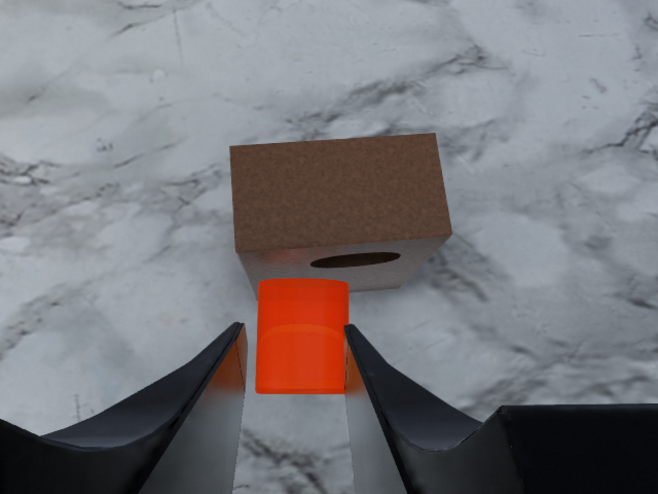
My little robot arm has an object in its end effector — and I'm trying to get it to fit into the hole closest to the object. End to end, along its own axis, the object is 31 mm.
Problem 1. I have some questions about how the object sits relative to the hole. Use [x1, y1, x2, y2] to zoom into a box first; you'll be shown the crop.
[130, 134, 490, 494]
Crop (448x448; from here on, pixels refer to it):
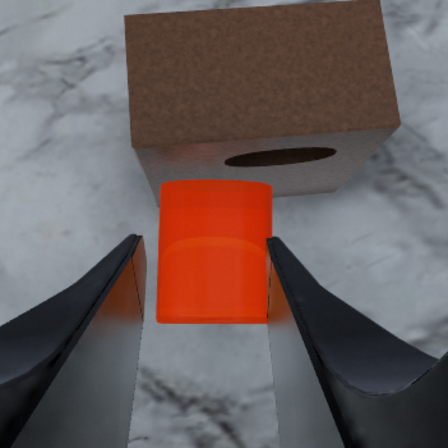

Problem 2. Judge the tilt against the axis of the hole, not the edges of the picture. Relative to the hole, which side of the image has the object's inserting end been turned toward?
Right

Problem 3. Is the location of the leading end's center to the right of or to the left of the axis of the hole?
left

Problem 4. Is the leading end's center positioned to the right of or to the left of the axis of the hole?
left

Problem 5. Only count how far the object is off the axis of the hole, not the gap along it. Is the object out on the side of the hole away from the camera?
No

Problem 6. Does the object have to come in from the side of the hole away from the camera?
No

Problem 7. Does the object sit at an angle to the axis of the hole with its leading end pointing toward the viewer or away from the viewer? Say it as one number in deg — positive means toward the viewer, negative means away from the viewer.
-1

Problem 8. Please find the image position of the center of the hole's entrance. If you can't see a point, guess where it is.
(280, 157)

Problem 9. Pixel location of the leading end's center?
(216, 186)

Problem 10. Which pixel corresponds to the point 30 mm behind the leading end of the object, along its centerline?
(214, 319)

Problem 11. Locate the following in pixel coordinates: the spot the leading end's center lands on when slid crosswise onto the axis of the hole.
(283, 183)

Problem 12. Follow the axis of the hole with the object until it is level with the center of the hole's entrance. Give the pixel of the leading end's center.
(214, 159)
